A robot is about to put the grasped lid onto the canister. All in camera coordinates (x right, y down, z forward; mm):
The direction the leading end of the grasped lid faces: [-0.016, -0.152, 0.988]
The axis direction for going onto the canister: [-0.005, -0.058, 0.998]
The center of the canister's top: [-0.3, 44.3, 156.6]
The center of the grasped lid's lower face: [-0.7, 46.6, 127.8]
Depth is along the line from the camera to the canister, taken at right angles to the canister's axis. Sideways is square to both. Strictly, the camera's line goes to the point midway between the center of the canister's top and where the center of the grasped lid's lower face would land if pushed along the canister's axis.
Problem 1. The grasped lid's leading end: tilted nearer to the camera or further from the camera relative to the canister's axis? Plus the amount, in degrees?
Nearer, 5°
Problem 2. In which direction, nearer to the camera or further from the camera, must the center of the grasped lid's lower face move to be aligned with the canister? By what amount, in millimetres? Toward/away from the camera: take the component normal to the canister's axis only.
Nearer, 0.7 mm
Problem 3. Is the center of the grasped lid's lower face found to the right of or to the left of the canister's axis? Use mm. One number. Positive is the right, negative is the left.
-0.5
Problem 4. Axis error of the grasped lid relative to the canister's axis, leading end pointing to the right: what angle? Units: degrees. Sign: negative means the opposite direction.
-1
